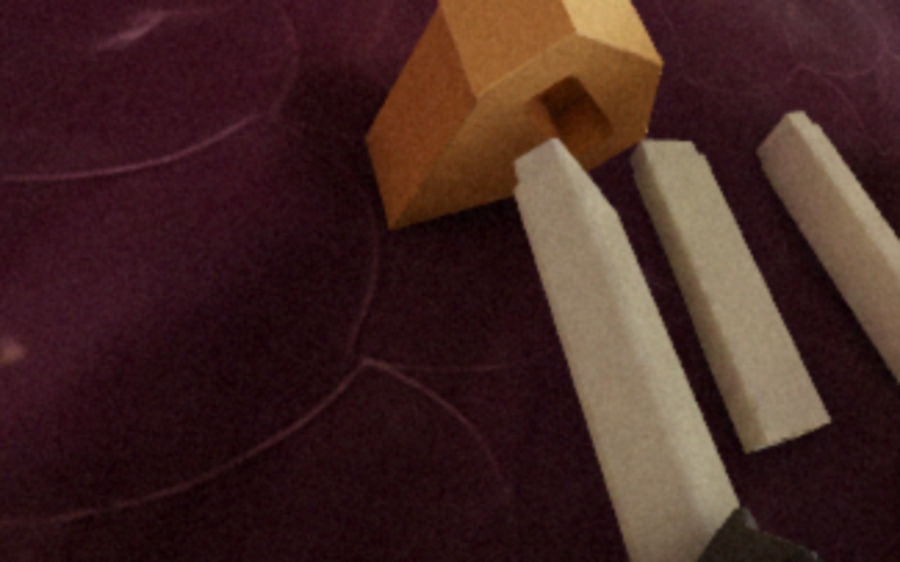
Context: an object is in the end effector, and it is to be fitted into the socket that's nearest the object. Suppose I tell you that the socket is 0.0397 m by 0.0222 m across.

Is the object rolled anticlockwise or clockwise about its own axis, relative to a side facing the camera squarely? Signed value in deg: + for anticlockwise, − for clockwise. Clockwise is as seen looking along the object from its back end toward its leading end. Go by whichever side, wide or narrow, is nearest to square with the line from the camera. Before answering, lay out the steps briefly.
Across its leading end, its midline runs from x=539, y=191 to x=581, y=167
Square to the camera, that would run from x=536, y=187 to x=583, y=171
So it's rolled about 15° anticlockwise
Answer: 15
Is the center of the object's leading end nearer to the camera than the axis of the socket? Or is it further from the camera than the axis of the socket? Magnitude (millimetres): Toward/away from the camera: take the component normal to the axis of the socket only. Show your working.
Leading end at x=559, y=179, socket at x=571, y=120
Gap along the axis ≈ 29.8 mm
Pushed straight in, it lands at x=532, y=111
Its miss has a component of 23.2 px nearer to the camera
Scale that way ≈ 1.92 px/mm
Offset = 23.2 / 1.92 = 12.1 mm
Answer: nearer, 12.1 mm
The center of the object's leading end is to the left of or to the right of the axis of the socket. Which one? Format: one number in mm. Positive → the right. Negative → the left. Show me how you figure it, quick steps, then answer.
Leading end at x=559, y=179, socket at x=571, y=120
Gap along the axis ≈ 29.8 mm
Pushed straight in, it lands at x=532, y=111
Its miss has a component of 32.6 px to the left
Scale that way ≈ 2.8 px/mm
Offset = 32.6 / 2.8 = 11.6 mm
Answer: -11.6
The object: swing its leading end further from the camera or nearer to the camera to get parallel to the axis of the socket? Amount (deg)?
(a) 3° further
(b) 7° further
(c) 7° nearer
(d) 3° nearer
c
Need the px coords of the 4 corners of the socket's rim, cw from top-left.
x=517, y=106, x=573, y=71, x=617, y=132, x=569, y=160
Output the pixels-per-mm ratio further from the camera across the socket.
1.8
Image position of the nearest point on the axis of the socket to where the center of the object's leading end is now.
x=599, y=184
